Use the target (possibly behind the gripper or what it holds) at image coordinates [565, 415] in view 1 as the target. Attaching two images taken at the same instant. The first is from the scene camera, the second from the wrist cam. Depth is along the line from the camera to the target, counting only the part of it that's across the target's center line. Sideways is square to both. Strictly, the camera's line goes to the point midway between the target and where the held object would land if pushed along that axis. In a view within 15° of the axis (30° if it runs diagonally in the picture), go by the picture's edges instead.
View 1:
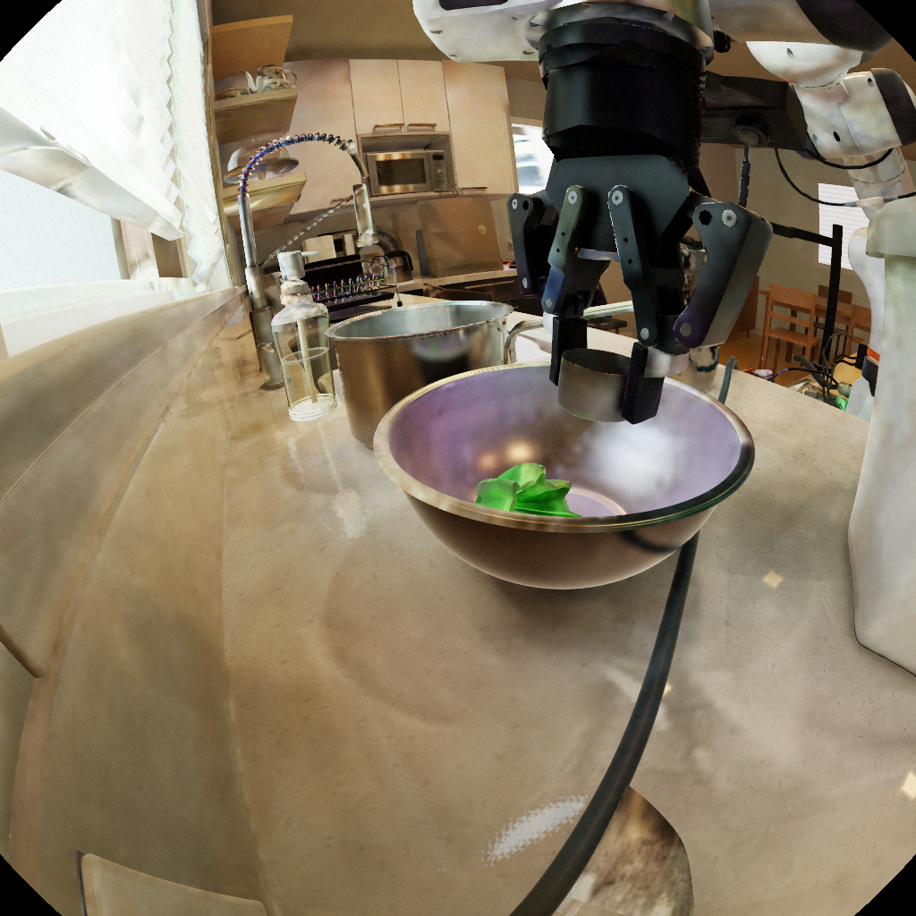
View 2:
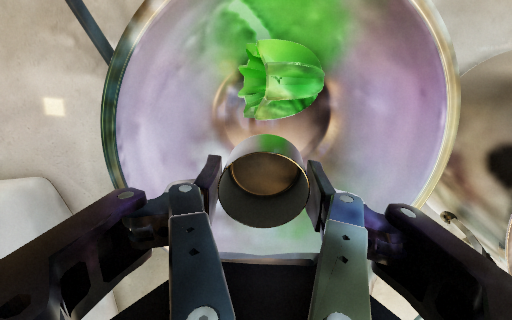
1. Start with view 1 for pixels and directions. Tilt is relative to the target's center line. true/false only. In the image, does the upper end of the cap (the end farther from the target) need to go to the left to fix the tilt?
true
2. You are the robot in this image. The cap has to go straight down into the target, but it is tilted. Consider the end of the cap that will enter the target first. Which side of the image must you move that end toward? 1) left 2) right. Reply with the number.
2
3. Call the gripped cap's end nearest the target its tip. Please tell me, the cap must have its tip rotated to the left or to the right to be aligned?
To the right.
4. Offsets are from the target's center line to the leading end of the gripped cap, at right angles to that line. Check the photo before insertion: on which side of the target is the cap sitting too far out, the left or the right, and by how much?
The right, 15 mm
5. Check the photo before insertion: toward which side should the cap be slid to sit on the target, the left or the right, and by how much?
The left, 15 mm
